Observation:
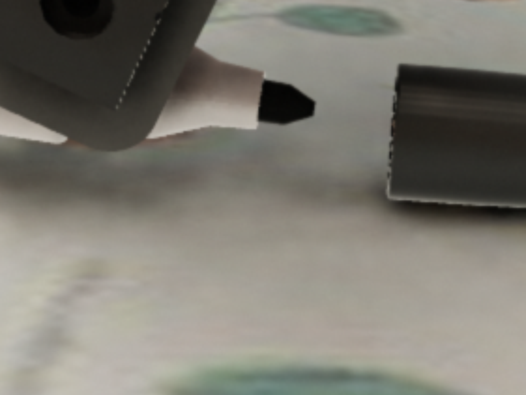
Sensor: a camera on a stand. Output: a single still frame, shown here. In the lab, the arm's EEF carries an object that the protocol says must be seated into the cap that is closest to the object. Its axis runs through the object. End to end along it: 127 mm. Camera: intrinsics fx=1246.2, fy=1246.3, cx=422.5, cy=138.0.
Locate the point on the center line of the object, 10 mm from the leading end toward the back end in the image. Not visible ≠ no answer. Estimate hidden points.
(224, 94)
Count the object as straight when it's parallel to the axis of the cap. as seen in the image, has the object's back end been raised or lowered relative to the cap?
it's been raised.
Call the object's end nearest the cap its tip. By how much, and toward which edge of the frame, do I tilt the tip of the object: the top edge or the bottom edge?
5° toward the top edge
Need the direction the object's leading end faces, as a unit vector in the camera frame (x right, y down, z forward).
[0.98, 0.16, 0.09]
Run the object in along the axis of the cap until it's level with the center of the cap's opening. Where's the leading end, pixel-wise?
(393, 115)
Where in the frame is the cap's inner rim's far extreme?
(391, 130)
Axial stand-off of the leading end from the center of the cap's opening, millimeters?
8.8 mm
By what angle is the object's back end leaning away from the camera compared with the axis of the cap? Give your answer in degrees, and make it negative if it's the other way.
-2
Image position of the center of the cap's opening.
(392, 130)
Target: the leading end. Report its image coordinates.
(314, 109)
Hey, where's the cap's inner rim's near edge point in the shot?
(393, 131)
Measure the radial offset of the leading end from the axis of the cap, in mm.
2.4
